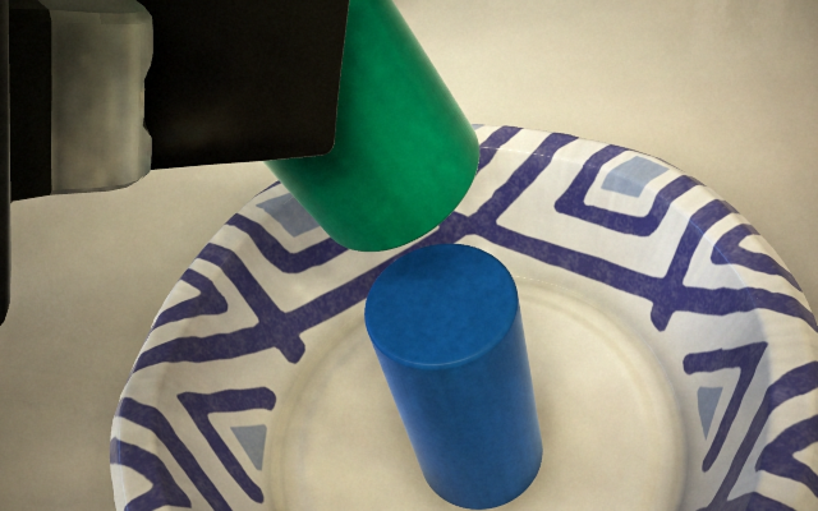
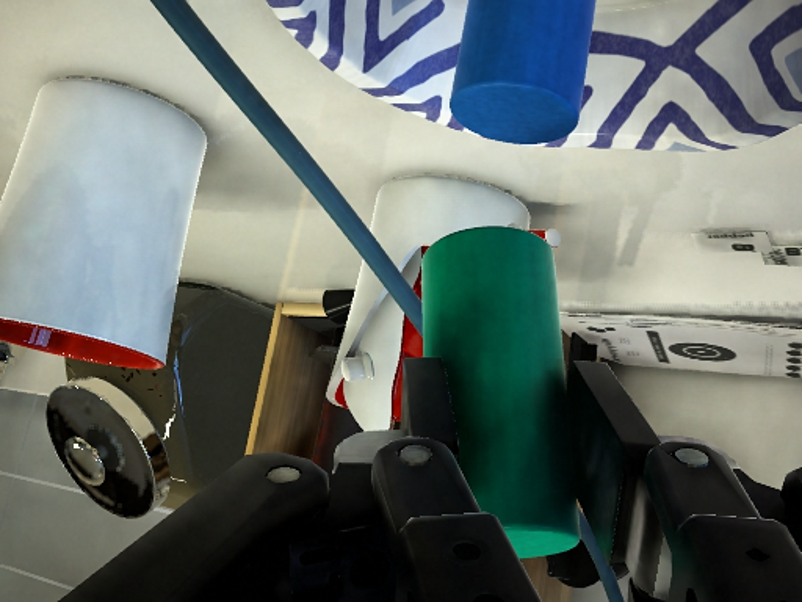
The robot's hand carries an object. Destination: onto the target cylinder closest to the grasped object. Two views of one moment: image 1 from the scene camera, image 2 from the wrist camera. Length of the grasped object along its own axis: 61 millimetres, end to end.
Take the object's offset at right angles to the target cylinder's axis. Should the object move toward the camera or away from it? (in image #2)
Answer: away
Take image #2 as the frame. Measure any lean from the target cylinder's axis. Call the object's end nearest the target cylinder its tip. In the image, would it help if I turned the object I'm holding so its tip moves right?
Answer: Yes
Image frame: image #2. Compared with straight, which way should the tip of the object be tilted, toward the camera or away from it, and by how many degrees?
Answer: Toward the camera, 13°
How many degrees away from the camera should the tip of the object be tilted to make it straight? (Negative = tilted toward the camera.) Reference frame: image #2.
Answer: -13°
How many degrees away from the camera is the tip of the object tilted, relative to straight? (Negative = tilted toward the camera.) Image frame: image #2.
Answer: 13°
